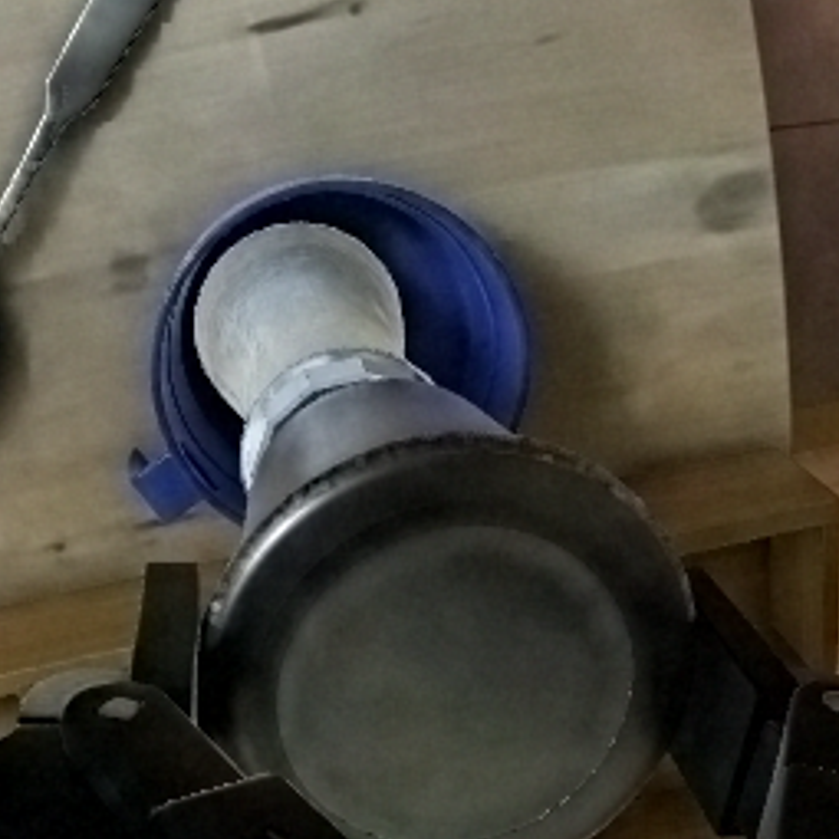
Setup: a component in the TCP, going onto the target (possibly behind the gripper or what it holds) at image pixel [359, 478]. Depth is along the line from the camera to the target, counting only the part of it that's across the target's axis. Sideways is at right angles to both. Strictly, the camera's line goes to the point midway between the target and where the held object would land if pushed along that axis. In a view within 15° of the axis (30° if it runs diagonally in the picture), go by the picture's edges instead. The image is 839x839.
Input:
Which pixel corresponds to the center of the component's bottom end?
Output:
(387, 515)
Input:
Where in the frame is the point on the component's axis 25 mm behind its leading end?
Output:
(410, 573)
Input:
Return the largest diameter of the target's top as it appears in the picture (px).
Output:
214
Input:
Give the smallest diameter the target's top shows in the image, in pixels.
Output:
198
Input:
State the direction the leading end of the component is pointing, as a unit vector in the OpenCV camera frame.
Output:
[0.03, -0.39, 0.92]
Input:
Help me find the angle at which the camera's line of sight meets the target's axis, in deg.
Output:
21.7
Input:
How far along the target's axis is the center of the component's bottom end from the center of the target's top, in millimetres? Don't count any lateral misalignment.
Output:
39.0 mm
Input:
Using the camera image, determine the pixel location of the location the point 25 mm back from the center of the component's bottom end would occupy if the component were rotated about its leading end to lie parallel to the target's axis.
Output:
(412, 578)
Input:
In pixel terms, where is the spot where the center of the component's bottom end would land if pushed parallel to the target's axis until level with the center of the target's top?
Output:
(357, 442)
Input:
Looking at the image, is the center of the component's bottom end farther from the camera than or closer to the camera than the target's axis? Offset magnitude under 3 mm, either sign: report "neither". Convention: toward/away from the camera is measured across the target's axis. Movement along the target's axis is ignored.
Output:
closer
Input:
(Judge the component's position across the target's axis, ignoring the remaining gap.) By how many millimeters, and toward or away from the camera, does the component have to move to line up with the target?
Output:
7.2 mm away from the camera.
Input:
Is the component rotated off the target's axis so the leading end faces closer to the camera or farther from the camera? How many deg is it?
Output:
1.8 degrees farther
